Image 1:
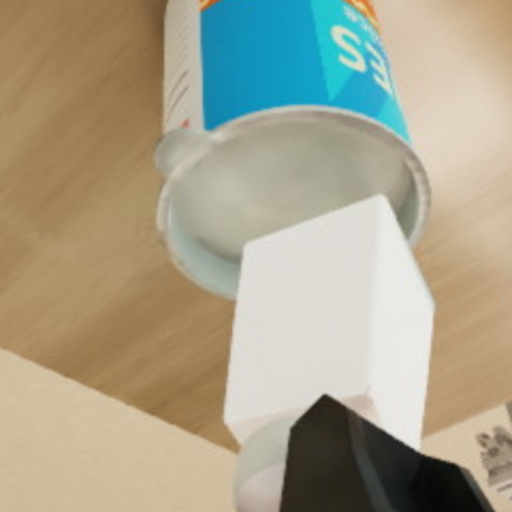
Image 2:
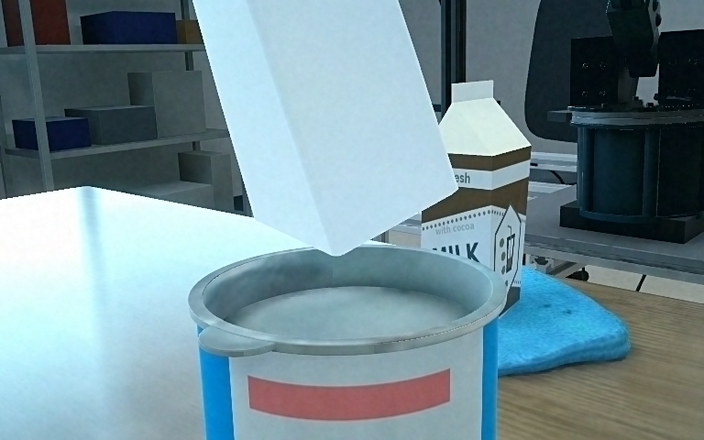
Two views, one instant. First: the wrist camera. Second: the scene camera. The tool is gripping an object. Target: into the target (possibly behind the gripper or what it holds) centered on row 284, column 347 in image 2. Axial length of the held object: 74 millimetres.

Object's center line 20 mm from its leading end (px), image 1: (332, 325)
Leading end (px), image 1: (337, 273)
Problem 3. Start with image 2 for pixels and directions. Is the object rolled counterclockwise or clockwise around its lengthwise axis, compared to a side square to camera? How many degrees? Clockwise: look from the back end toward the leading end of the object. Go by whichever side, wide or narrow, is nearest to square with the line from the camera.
27° counterclockwise
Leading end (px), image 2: (350, 206)
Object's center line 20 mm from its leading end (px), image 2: (325, 123)
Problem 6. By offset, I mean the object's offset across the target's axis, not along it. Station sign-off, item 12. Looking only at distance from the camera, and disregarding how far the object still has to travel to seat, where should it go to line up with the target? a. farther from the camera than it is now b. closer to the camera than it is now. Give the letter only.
b
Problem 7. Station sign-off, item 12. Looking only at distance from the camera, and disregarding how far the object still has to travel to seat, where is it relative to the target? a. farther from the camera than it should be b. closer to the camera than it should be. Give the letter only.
a
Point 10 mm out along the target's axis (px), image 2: (345, 239)
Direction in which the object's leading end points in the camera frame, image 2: [0.27, 0.87, 0.43]
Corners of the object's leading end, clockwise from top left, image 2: (252, 220), (362, 162), (461, 190), (336, 264)
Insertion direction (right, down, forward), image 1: [-0.09, -0.79, 0.61]
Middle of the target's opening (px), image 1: (295, 221)
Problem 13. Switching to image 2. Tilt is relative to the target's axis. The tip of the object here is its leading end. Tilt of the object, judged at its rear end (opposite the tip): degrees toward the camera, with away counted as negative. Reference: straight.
13°
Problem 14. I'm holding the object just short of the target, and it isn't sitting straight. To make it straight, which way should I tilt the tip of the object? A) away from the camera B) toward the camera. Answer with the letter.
B
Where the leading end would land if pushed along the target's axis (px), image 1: (329, 226)
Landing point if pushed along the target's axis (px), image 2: (353, 271)
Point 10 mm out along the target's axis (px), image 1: (298, 252)
